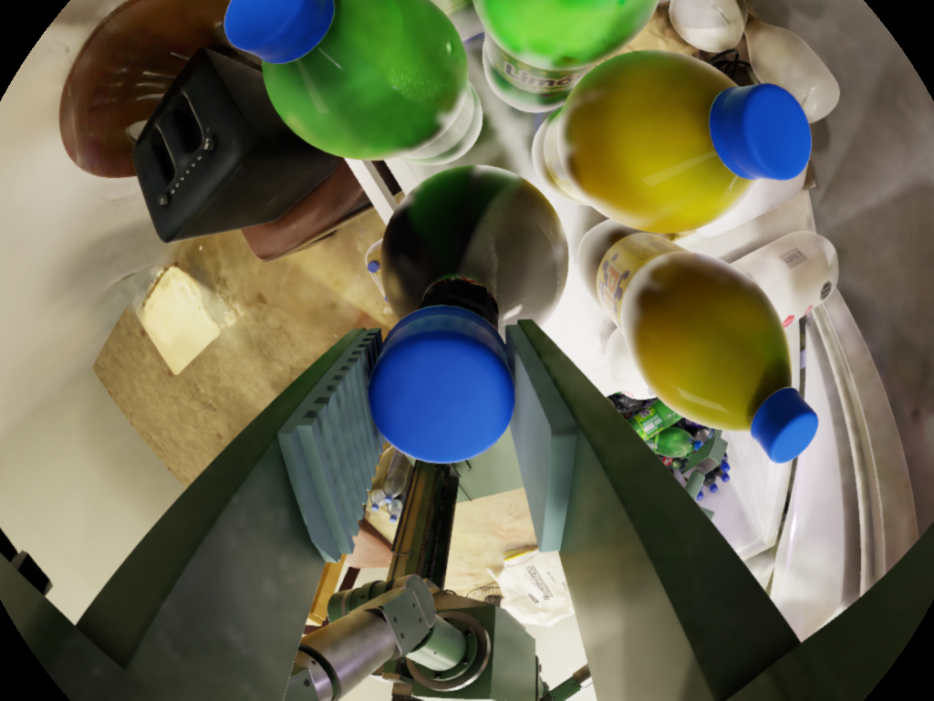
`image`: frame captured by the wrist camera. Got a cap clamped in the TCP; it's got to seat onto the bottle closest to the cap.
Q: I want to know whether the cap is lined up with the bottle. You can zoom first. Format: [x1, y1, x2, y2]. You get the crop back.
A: [340, 250, 530, 440]
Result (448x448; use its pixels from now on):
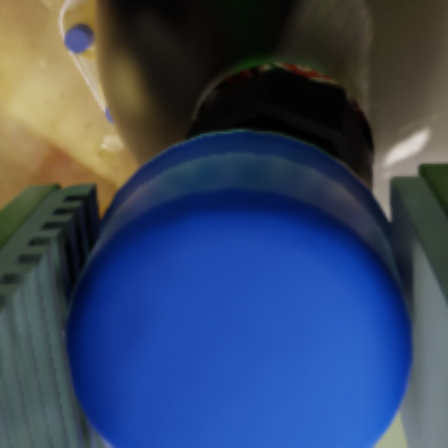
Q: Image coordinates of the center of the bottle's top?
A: [266, 202]
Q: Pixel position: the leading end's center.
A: [244, 283]
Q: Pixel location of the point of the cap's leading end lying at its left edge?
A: [93, 244]
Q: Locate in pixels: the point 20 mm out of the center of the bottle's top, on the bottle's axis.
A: [243, 287]
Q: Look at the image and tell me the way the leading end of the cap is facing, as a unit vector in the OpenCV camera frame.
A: [-0.02, -0.33, 0.94]
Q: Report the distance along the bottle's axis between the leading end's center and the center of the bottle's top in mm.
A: 19.1 mm
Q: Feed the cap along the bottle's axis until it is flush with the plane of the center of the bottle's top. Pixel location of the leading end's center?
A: [267, 202]
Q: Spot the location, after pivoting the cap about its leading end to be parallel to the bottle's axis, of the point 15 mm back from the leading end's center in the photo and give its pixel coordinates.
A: [220, 371]
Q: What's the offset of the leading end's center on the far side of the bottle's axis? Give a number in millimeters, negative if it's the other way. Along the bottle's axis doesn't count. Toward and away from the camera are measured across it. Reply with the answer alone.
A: 0.0
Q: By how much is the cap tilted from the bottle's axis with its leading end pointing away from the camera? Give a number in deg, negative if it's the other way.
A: 10
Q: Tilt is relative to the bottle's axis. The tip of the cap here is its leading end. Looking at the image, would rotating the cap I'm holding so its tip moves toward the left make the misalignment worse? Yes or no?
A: Yes
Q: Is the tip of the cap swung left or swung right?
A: It's swung left.
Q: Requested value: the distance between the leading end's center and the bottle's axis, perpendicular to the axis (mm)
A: 0.1 mm
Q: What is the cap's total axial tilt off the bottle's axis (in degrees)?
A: 11°
